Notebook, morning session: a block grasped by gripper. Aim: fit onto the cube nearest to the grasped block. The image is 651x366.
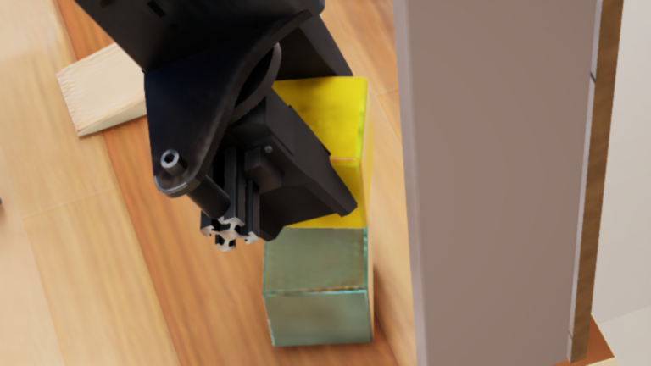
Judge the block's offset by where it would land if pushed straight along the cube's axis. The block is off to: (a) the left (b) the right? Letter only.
b
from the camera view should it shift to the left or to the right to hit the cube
to the left
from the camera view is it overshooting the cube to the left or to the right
to the right
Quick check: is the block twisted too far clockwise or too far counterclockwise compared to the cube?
clockwise
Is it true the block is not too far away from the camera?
No
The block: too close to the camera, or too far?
Too far
